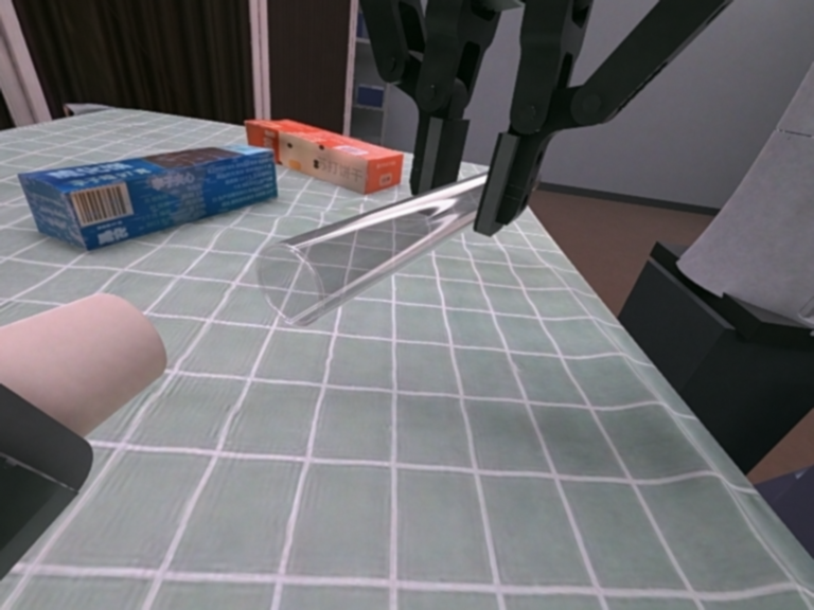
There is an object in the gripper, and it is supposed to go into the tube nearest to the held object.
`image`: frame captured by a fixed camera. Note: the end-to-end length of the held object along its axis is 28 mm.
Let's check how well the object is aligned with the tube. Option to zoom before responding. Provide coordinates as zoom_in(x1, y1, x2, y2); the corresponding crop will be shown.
zoom_in(0, 80, 440, 520)
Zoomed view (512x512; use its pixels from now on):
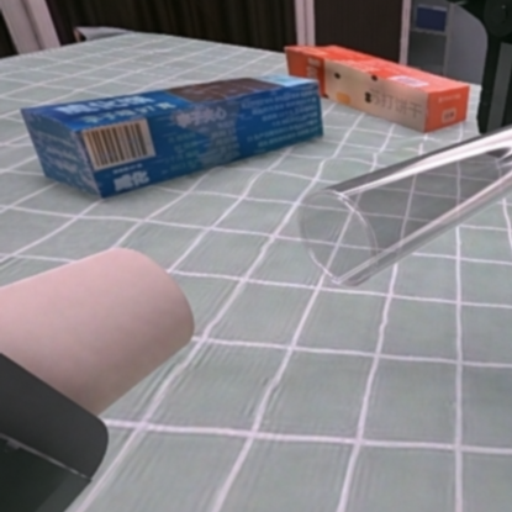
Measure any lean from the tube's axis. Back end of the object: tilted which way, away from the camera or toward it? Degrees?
Toward the camera, 8.9°
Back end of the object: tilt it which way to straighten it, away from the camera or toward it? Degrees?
Away from the camera, 8.9°
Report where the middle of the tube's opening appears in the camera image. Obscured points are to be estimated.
[333, 241]
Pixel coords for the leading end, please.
[150, 298]
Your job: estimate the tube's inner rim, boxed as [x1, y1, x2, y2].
[301, 196, 368, 282]
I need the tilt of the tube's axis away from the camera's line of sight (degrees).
52.6°
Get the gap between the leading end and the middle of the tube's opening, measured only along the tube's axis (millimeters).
31.2 mm
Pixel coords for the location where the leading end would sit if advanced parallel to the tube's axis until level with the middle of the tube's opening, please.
[326, 223]
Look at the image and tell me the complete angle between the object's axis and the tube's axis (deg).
11.1°
